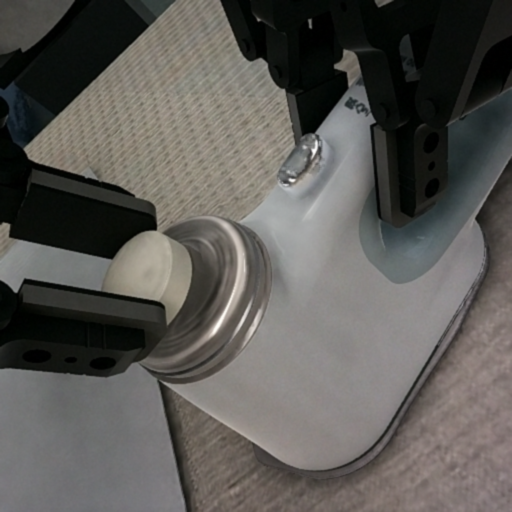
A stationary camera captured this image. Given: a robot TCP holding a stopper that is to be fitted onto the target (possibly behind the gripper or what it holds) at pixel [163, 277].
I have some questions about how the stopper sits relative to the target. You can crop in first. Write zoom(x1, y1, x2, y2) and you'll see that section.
zoom(60, 230, 270, 440)
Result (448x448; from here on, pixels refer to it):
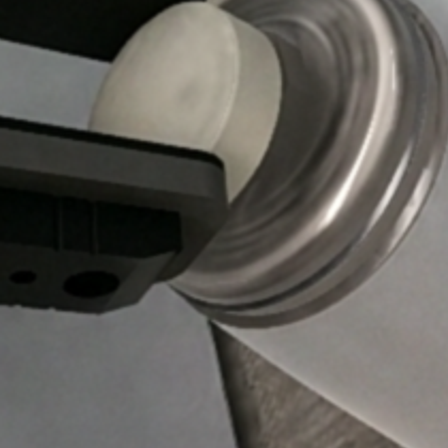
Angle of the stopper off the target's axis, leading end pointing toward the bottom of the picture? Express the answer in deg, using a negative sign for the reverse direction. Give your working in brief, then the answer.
Leading end at x=201, y=124
10 mm back along its center line: x=145, y=98
If it were straight, that would be at x=150, y=94
The difference has a component of 5.7 px toward the bottom of the picture
At about 7.65 px/mm, that's 5.7 / 7.65 = 0.7 mm
Its tail end leans asin(0.7 / 10) = 4° that way, so its leading end points toward the top of the picture
Answer: -4
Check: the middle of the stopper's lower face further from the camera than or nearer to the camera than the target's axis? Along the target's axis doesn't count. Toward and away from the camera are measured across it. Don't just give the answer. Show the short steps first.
Leading end at x=201, y=124, target at x=220, y=101
Gap along the axis ≈ 4.2 mm
Pushed straight on, it lands at x=222, y=136
Its miss has a component of 19.7 px nearer to the camera
Scale that way ≈ 4.55 px/mm
Offset = 19.7 / 4.55 = 4.3 mm
Answer: nearer
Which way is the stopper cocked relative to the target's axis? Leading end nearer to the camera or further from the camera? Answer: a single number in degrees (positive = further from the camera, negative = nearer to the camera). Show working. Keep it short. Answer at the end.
Leading end at x=201, y=124
10 mm back along its center line: x=145, y=98
If it were straight, that would be at x=150, y=94
The difference has a component of 2.5 px further from the camera
At about 4.56 px/mm, that's 2.5 / 4.56 = 0.5 mm
Its tail end leans asin(0.5 / 10) = 3° that way, so its leading end points nearer to the camera
Answer: -3
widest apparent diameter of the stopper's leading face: 221 px
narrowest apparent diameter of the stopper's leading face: 129 px
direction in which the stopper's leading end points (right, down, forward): [0.63, 0.38, 0.68]
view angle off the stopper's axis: 54 deg
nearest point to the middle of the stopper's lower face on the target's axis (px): x=200, y=89
